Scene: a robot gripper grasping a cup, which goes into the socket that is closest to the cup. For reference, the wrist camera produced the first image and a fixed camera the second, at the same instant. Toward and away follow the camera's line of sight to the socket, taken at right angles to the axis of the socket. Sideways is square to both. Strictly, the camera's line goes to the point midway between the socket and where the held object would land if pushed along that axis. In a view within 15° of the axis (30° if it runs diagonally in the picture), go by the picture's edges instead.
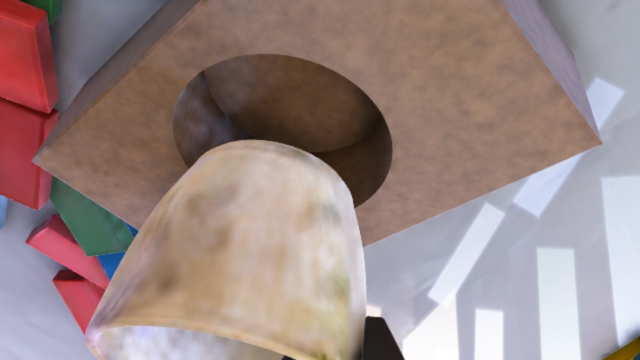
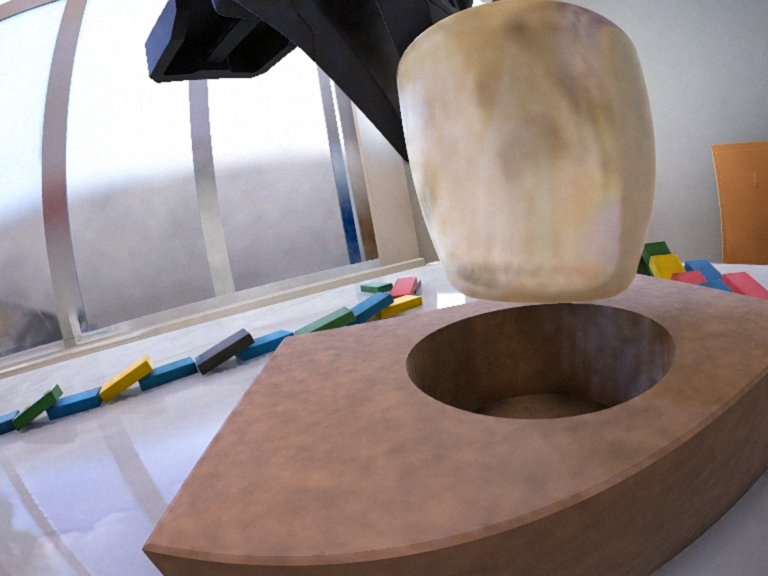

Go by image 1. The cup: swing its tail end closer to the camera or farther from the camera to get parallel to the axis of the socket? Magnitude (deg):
9° closer
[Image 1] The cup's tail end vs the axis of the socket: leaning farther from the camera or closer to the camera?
farther
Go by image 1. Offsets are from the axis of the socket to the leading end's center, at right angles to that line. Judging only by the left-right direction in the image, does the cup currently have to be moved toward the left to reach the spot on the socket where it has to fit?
Yes
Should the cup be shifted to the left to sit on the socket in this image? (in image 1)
Yes
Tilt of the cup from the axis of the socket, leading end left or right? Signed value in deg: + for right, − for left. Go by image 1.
1
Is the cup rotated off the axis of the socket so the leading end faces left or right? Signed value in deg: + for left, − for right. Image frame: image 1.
-1
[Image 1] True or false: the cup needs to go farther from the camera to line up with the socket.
False
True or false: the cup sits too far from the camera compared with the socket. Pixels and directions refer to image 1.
True
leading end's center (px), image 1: [275, 182]
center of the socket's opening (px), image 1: [281, 148]
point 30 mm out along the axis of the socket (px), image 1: [258, 237]
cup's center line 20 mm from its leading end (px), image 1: [257, 250]
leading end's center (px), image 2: [540, 294]
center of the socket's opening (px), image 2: [540, 341]
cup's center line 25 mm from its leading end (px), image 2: [535, 178]
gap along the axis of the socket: 9.4 mm
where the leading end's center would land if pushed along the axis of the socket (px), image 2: [543, 335]
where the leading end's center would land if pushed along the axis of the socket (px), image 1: [282, 157]
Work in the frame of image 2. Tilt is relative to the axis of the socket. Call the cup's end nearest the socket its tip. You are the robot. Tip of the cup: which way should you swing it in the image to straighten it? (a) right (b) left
a
